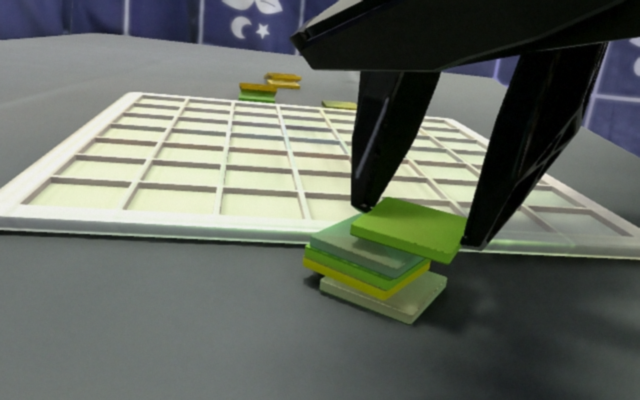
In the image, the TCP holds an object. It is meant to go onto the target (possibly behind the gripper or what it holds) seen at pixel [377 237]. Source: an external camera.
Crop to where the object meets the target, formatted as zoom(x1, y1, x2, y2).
zoom(320, 100, 620, 400)
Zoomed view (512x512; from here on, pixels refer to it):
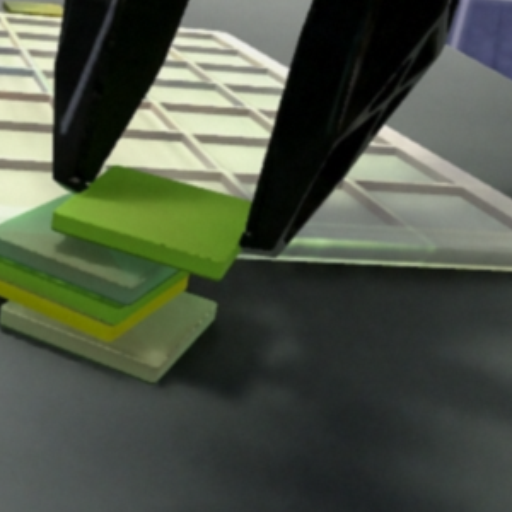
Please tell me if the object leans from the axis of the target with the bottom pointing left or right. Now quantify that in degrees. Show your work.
Bottom at (159, 226)
10 mm back along its center line: (170, 167)
If it were straight, that would be at (170, 167)
The difference has a component of 0.4 px right
At about 6.56 px/mm, that's 0.4 / 6.56 = 0.1 mm
Its top leans asin(0.1 / 10) = 1° that way, so its bottom points left
Final answer: 1 degree left
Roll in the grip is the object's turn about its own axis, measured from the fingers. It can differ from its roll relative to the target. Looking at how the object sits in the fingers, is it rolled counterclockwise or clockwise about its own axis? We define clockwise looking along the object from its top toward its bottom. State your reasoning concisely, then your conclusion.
Across its bottom, its midline runs from (82, 203) to (242, 250)
Square in the fingers, that would run from (86, 201) to (239, 253)
So it's rolled about 6° counterclockwise
Final answer: counterclockwise
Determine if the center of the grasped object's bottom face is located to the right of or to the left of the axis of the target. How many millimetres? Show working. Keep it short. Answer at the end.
Bottom at (159, 226), target at (97, 234)
Gap along the axis ≈ 2.9 mm
Pushed straight on, it lands at (156, 243)
Its miss has a component of 60.1 px right
Scale that way ≈ 6.31 px/mm
Offset = 60.1 / 6.31 = 9.5 mm
Final answer: 9.5 mm right
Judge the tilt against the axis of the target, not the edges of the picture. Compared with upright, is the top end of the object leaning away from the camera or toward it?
toward
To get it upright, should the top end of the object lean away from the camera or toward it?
away
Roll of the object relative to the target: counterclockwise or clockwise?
counterclockwise
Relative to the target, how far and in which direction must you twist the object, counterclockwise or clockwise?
Twist it 8° clockwise.
